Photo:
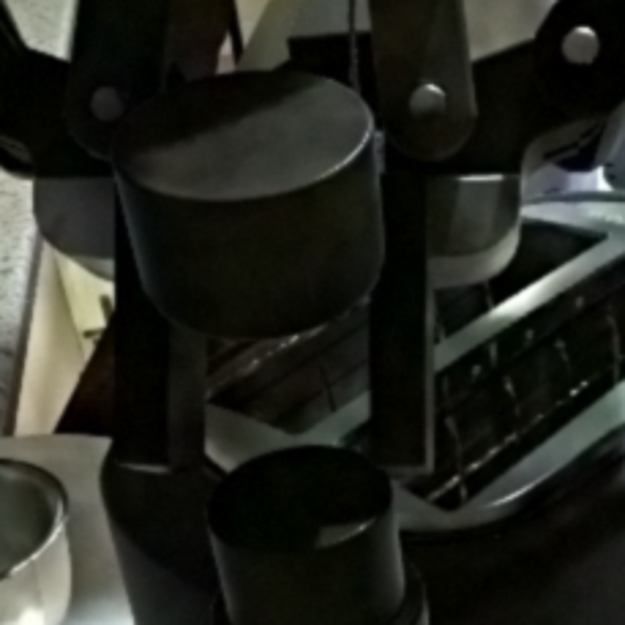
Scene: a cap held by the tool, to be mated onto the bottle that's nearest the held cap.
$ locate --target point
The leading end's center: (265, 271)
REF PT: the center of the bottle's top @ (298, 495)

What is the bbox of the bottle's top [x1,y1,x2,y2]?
[203, 442, 392, 554]
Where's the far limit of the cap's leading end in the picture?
(254, 208)
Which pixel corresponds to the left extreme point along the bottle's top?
(203, 511)
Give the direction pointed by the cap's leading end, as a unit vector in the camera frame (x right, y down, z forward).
[0.05, 0.68, 0.73]
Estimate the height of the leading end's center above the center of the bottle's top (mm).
26.1
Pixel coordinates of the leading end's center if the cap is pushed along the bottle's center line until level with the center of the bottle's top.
(295, 445)
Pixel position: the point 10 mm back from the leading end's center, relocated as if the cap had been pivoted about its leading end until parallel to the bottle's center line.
(251, 194)
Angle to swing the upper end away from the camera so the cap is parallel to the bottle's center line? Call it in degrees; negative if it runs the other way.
9
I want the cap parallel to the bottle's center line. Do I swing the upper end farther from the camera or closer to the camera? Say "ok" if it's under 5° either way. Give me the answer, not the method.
Farther
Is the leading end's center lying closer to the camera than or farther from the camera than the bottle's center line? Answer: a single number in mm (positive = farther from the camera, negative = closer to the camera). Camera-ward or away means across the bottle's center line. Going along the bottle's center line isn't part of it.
12.0
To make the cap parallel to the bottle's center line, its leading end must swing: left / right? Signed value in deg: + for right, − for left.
0
